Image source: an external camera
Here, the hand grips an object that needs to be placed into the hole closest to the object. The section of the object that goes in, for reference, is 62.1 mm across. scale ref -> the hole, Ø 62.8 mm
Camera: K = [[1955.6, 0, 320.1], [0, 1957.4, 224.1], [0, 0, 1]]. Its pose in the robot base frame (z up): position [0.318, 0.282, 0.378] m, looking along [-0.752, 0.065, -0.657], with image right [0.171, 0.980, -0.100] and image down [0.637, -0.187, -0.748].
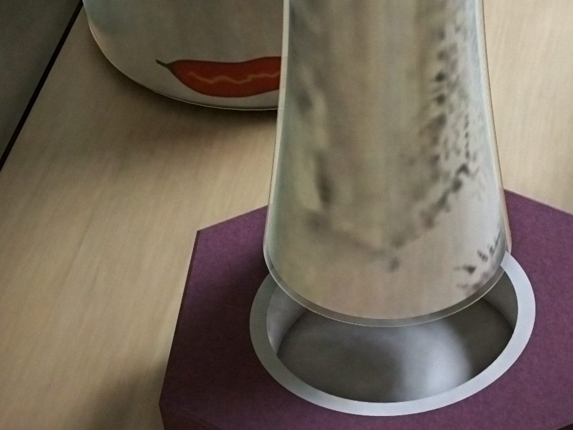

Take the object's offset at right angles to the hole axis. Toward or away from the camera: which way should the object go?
Toward the camera

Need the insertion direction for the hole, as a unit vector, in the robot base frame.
[0.00, 0.00, -1.00]

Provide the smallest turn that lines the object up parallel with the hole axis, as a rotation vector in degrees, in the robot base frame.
[4, 0, 0]

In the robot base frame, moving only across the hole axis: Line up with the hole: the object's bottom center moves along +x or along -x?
+x

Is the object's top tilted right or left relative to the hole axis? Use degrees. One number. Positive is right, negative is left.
+4

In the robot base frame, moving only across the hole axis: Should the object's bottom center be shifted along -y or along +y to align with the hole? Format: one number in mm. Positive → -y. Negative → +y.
+2

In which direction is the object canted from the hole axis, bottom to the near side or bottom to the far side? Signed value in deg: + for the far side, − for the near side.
-1

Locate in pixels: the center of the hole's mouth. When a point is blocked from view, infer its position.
[391, 311]

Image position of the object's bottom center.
[387, 244]

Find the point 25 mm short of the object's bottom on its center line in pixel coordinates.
[385, 167]

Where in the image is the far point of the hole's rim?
[382, 228]

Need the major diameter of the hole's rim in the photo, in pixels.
251

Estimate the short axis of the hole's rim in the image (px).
173

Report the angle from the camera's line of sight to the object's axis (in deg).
49

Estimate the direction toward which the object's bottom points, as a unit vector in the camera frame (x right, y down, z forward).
[0.03, 0.76, 0.65]

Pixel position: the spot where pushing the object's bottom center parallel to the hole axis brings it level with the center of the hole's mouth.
[390, 277]

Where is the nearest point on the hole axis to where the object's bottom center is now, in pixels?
[388, 279]
